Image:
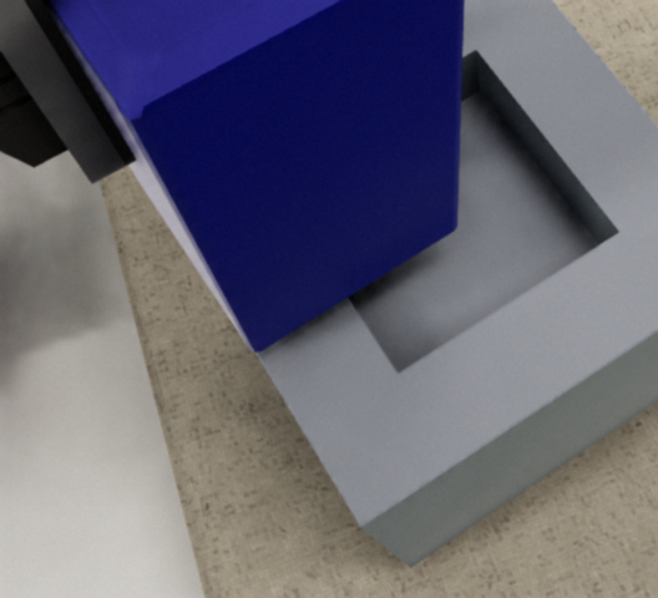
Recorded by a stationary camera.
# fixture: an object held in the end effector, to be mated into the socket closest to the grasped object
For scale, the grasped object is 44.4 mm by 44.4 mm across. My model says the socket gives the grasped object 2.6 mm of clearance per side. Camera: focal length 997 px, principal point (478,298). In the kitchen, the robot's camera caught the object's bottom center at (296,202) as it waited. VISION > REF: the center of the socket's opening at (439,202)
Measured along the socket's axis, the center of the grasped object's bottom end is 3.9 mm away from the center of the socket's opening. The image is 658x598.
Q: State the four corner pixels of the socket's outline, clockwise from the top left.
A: (264,172), (476,48), (621,232), (397,375)
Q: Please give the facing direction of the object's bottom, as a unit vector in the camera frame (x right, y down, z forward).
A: [-0.03, 0.37, 0.93]
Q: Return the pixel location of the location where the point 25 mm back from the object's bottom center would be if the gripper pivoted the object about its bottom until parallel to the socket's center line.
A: (263,136)
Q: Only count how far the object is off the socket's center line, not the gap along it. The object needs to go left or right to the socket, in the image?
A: Right
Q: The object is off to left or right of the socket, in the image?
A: Left
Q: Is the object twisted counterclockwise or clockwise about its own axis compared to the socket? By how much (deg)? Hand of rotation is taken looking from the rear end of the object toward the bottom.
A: 2.2° counterclockwise
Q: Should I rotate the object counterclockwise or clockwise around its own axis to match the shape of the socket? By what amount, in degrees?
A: 2.2° clockwise
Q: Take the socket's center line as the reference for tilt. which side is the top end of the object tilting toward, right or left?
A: right
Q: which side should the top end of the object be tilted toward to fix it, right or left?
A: left
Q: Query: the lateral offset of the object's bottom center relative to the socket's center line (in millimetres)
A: 26.7
